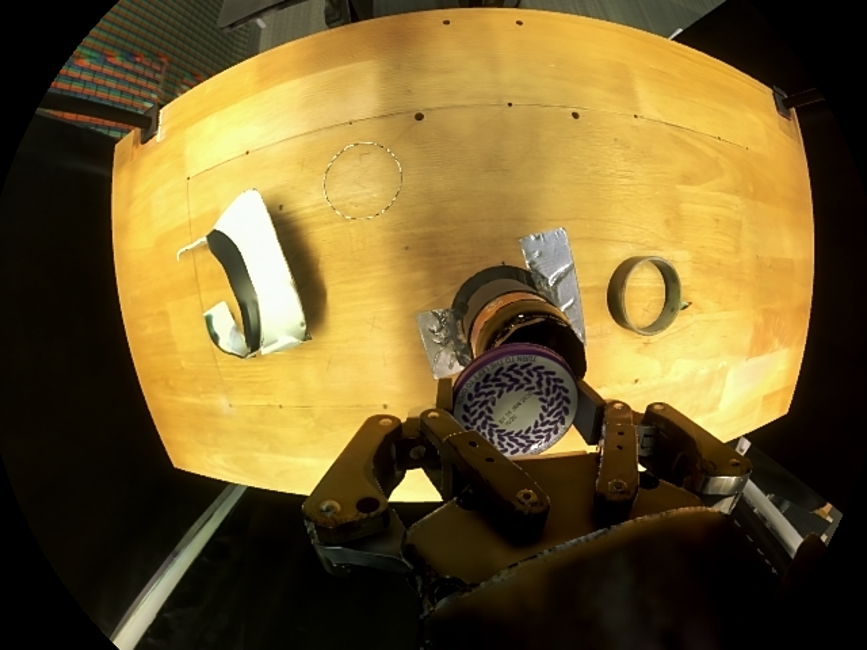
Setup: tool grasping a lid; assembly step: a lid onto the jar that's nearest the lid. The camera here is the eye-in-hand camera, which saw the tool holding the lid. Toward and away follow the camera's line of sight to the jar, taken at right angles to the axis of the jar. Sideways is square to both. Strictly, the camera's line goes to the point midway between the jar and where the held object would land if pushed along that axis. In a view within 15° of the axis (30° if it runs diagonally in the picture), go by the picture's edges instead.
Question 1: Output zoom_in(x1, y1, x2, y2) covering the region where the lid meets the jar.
zoom_in(360, 230, 650, 520)
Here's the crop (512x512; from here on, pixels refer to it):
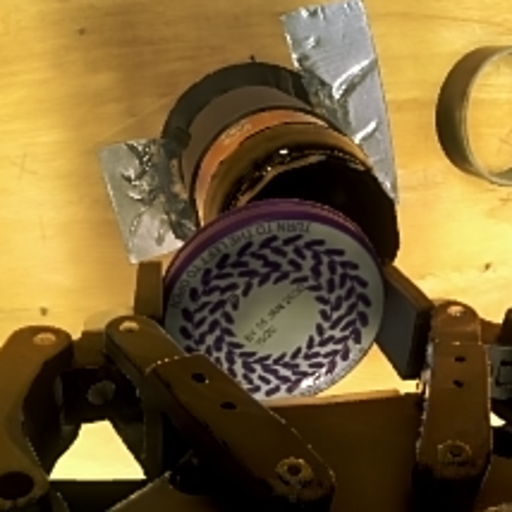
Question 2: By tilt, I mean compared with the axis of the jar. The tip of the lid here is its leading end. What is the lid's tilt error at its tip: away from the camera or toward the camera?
The tip is off by 4° toward the camera.
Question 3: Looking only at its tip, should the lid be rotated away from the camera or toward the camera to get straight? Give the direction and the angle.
Away from the camera, 4°
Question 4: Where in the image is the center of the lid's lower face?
(271, 305)
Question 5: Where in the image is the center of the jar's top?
(317, 249)
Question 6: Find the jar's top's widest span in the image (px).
179 px
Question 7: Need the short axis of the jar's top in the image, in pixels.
157 px
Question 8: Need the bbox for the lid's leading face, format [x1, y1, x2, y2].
[157, 198, 379, 391]
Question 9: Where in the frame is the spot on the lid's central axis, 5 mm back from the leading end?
(275, 314)
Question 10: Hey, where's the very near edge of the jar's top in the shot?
(278, 172)
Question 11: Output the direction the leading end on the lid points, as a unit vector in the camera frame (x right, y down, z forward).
[0.05, -0.31, 0.95]
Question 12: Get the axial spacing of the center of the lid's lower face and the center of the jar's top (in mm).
22.6 mm
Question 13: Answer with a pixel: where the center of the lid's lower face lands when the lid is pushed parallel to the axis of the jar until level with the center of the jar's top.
(259, 272)
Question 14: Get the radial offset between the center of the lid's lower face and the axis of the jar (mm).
20.3 mm
